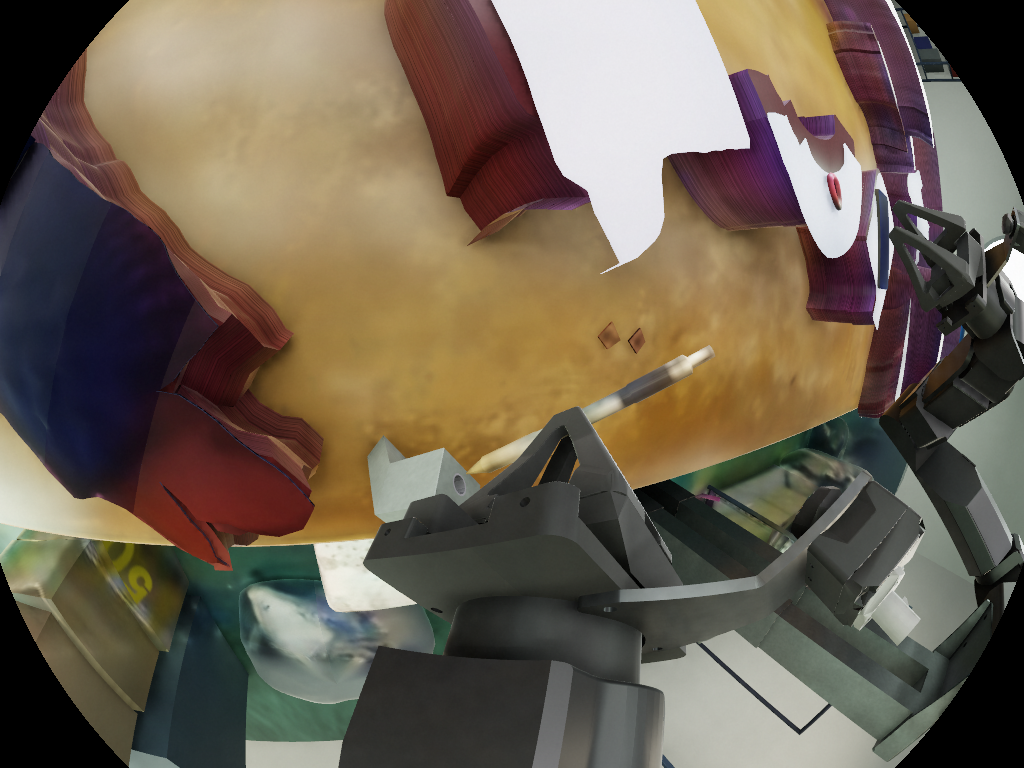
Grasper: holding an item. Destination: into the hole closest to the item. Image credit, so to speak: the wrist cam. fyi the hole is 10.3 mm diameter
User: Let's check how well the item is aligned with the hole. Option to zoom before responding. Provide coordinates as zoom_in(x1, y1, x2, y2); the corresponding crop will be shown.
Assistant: zoom_in(430, 390, 530, 490)
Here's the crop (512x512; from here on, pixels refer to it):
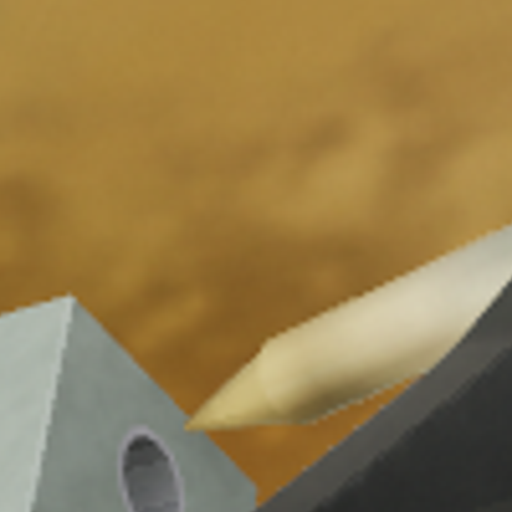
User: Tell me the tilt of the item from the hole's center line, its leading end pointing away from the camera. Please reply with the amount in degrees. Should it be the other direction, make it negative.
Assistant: 2
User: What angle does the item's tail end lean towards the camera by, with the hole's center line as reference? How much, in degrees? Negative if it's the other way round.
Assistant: 2
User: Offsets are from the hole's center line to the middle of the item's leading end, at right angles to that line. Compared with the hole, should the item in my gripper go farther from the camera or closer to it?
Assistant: It should go closer to the camera.
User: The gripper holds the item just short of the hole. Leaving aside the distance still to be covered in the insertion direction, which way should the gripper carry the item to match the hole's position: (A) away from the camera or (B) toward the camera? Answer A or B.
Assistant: B
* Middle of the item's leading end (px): [187, 427]
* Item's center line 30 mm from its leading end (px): [424, 319]
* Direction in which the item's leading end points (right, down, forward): [-0.83, 0.46, 0.32]
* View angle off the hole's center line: 59°
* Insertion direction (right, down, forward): [-0.89, 0.32, 0.32]
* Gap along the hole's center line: 1 mm
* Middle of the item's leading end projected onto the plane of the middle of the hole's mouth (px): [181, 429]
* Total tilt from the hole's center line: 8°
